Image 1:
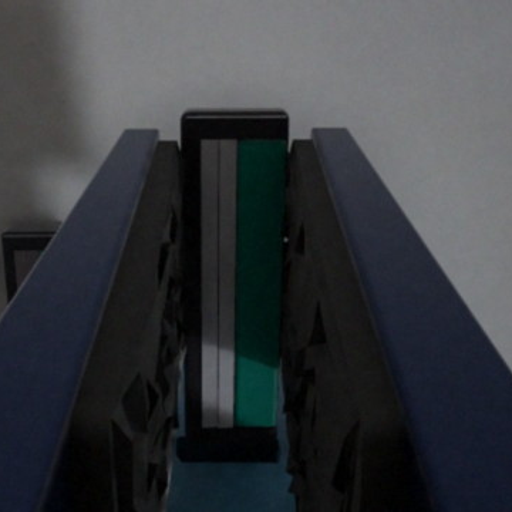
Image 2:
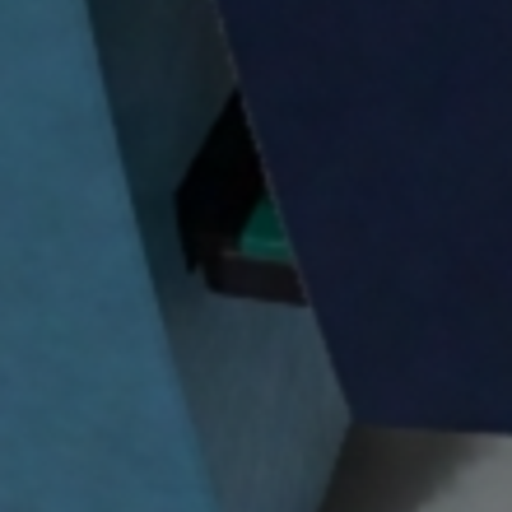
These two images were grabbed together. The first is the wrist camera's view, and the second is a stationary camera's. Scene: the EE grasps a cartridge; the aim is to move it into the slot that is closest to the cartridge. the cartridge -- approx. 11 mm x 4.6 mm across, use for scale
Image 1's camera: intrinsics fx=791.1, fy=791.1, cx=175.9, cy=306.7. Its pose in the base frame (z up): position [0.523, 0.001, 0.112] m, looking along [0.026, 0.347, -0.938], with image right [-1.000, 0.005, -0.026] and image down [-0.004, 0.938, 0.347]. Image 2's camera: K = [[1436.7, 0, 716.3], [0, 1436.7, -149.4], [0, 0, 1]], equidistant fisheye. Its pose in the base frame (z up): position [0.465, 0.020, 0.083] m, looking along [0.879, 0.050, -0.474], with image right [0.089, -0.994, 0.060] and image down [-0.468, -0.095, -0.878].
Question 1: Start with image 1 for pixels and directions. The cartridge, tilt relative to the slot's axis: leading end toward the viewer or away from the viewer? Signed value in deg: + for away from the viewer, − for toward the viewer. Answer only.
2
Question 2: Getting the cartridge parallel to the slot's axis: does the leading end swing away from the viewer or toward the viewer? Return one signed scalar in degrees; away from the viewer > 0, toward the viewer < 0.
-2
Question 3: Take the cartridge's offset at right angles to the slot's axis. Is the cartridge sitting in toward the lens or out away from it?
out
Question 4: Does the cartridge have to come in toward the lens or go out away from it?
in
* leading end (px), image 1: (230, 437)
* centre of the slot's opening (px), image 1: (227, 449)
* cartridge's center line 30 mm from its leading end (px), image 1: (233, 191)
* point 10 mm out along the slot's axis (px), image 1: (229, 371)
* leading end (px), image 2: (229, 203)
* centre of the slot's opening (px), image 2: (221, 166)
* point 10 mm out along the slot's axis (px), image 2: (394, 193)
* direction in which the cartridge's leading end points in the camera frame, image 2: [-1.00, -0.06, 0.06]
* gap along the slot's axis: 0.3 mm
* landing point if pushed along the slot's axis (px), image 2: (224, 202)
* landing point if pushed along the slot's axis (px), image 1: (230, 439)
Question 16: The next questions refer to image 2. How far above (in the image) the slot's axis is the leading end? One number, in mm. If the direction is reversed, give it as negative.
-1.9
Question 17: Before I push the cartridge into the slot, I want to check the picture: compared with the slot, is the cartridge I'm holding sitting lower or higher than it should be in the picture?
lower
